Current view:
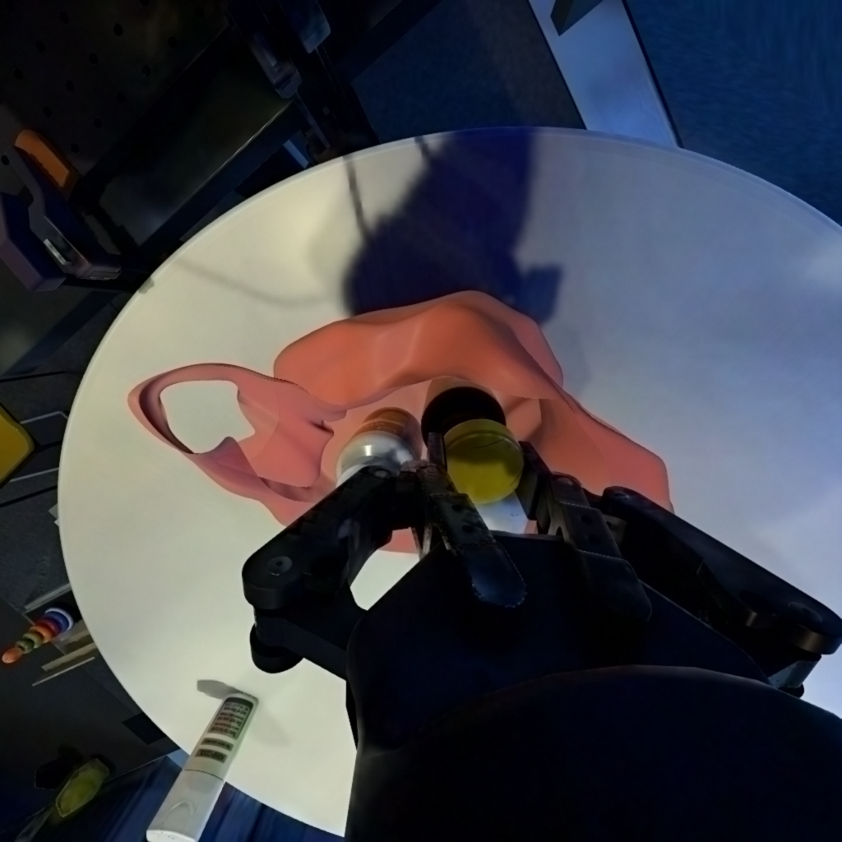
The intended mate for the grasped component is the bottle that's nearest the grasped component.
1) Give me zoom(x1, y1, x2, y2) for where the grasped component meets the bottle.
zoom(420, 370, 580, 530)
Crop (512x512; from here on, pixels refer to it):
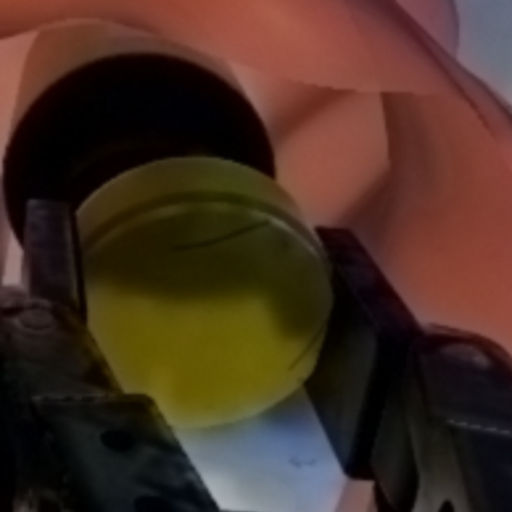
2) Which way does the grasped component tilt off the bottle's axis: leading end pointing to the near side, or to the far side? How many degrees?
11° to the near side
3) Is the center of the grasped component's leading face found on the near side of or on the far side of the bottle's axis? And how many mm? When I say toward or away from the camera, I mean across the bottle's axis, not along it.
3.7 mm to the far side
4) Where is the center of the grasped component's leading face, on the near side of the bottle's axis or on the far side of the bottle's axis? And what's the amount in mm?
3.7 mm to the far side
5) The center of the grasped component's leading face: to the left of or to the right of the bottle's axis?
Right
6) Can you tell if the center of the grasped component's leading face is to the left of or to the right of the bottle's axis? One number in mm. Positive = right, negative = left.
5.1
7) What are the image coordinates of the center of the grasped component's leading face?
(185, 269)
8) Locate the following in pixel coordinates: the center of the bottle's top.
(146, 241)
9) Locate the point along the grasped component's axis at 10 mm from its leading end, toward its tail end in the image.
(193, 307)
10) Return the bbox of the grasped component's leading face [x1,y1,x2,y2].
[56, 156, 315, 369]
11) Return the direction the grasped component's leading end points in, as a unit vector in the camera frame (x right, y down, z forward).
[0.03, -0.48, 0.88]
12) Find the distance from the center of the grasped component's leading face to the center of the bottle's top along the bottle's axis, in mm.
4.8
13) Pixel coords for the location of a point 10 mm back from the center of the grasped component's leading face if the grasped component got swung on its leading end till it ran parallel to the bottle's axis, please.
(191, 297)
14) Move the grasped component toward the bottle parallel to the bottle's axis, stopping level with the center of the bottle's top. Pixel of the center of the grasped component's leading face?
(182, 257)
